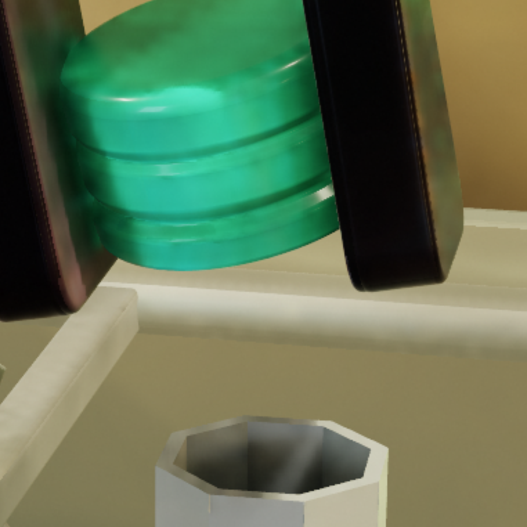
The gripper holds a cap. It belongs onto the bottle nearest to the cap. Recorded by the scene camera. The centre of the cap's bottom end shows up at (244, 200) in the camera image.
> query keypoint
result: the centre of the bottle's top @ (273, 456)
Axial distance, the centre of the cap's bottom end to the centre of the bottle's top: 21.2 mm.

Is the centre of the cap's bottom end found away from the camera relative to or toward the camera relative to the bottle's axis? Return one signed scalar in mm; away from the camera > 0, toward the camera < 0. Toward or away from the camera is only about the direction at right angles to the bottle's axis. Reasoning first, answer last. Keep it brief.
Leading end at (244, 200), bottle at (273, 456)
Gap along the axis ≈ 21.2 mm
Pushed straight on, it lands at (241, 436)
Its miss has a component of 19.4 px away from the camera
Scale that way ≈ 4.22 px/mm
Offset = 19.4 / 4.22 = 4.6 mm
Final answer: 4.6
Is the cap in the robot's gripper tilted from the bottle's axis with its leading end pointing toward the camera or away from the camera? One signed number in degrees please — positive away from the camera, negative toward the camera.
9
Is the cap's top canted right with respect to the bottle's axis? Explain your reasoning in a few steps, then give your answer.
Leading end at (244, 200)
10 mm back along its center line: (217, 93)
If it were straight, that would be at (245, 84)
The difference has a component of 28.3 px left
At about 12.1 px/mm, that's 28.3 / 12.1 = 2.3 mm
Its top leans asin(2.3 / 10) = 13° that way, so its leading end points right
Final answer: no
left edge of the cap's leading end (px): (98, 230)
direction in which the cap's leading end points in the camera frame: [0.25, 0.87, 0.42]
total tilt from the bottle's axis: 16°
